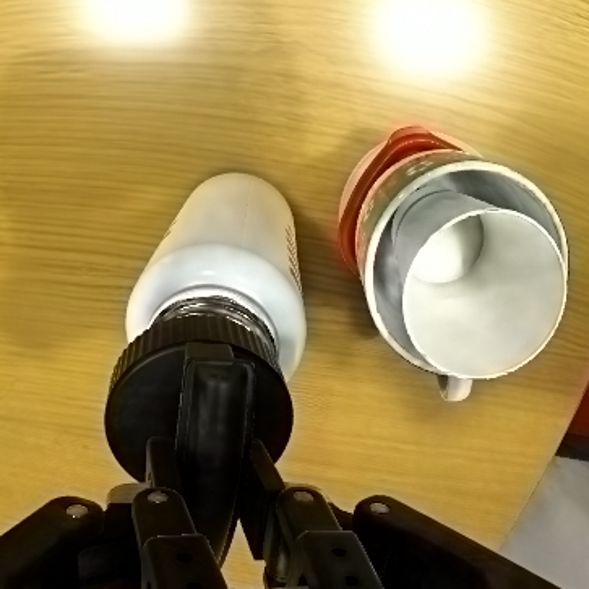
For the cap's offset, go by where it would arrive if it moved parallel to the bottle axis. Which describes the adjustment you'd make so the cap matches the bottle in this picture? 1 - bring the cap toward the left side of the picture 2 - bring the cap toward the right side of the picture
2

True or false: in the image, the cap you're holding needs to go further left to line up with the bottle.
False

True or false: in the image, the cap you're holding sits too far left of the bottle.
True

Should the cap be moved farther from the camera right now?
Yes

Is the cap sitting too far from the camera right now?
No

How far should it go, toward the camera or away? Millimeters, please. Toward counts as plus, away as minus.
-6.7 mm

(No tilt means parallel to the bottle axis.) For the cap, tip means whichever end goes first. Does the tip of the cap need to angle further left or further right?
Further right

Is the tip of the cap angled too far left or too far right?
Too far left

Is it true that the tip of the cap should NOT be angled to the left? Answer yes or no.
yes

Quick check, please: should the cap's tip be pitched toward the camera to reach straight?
Yes
